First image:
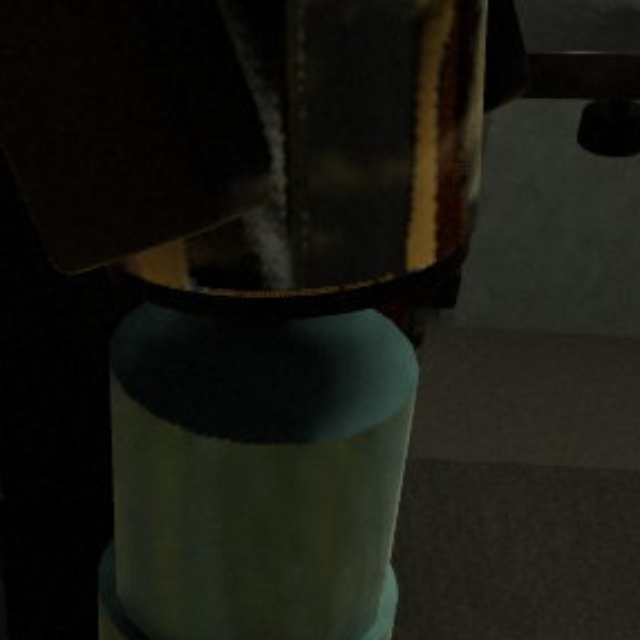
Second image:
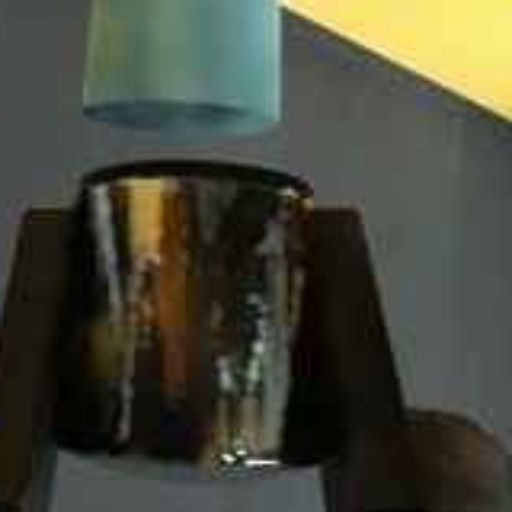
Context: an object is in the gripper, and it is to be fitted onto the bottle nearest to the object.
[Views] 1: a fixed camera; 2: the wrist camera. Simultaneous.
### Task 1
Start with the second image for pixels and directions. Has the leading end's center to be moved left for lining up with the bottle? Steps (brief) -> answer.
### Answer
Leading end at (194, 190), bottle at (179, 120)
Gap along the axis ≈ 10.6 mm
Pushed straight on, it lands at (196, 121)
Its miss has a component of 17.1 px right
Scale that way ≈ 6.19 px/mm
Offset = 17.1 / 6.19 = 2.8 mm
Answer: yes
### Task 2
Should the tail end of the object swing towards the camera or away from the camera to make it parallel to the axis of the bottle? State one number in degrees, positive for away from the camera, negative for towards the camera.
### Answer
10
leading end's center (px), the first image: (287, 247)
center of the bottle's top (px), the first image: (264, 353)
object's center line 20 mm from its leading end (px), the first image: (273, 27)
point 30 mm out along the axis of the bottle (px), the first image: (288, 51)
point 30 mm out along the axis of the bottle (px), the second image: (170, 327)
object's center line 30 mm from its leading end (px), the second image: (187, 419)
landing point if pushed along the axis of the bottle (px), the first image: (279, 342)
